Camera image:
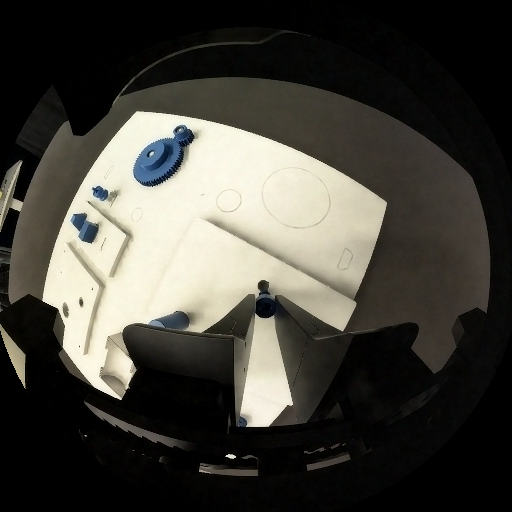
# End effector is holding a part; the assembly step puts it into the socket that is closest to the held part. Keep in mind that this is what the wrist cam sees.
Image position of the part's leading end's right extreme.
(270, 295)

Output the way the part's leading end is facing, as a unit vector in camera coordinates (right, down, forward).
[0.02, -0.05, 1.00]

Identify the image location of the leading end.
(264, 295)

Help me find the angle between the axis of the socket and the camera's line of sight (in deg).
2°

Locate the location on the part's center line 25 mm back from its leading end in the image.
(265, 306)

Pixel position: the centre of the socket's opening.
(263, 285)

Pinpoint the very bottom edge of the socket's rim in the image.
(263, 291)

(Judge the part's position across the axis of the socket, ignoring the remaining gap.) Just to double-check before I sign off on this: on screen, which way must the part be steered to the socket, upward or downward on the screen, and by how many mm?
Upward, 6.6 mm

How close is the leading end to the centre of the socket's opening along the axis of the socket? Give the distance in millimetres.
Unclear from nearly end-on: roughly 1 to 15 mm. A look from the side would help.

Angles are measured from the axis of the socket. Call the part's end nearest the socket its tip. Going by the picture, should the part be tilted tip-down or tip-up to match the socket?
tip-down
